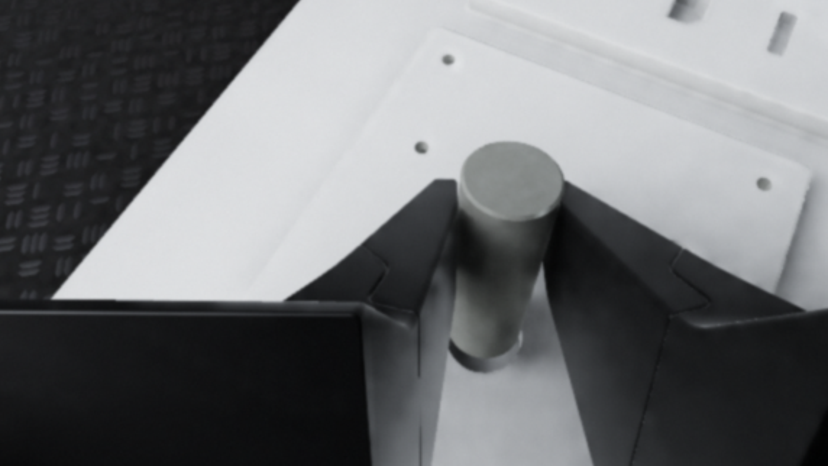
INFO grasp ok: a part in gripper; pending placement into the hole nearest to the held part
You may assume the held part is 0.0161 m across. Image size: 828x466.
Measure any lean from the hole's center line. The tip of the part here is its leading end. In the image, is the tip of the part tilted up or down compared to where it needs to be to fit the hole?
down
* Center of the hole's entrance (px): [484, 334]
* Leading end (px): [483, 324]
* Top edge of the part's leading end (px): [482, 292]
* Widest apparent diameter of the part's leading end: 74 px
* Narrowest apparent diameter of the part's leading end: 66 px
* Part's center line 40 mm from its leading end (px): [505, 214]
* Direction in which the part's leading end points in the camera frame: [-0.05, 0.60, 0.80]
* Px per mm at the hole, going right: 4.4
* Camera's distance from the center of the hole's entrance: 13.9 cm
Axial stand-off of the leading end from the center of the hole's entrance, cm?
Unclear from nearly end-on: probably 0.00 to 1.20 cm. A look from the side would help.
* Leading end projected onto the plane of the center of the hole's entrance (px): [483, 332]
